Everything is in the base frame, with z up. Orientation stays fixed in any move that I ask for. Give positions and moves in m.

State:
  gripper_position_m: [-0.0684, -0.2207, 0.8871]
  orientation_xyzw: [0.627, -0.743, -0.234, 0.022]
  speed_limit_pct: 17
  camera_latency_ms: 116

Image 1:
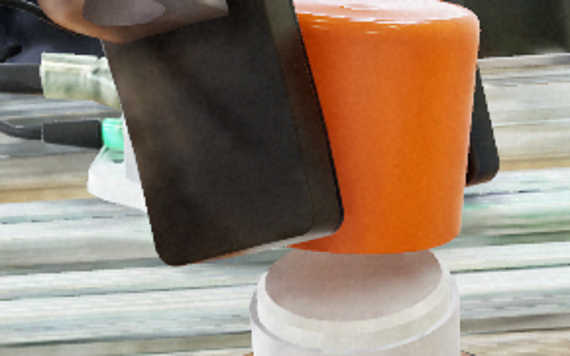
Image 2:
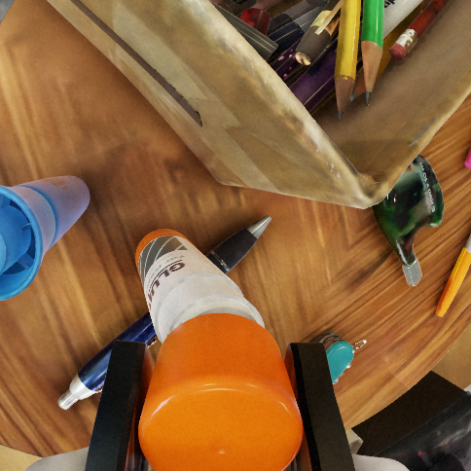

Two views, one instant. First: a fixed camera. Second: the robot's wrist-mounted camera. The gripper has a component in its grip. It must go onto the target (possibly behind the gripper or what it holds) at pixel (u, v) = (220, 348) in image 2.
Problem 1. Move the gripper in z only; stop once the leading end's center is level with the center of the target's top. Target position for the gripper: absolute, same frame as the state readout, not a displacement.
[-0.0684, -0.2207, 0.8818]
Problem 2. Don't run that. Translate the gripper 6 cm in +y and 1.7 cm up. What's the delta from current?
[0.0000, 0.0600, 0.0170]
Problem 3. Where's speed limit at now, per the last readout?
17%
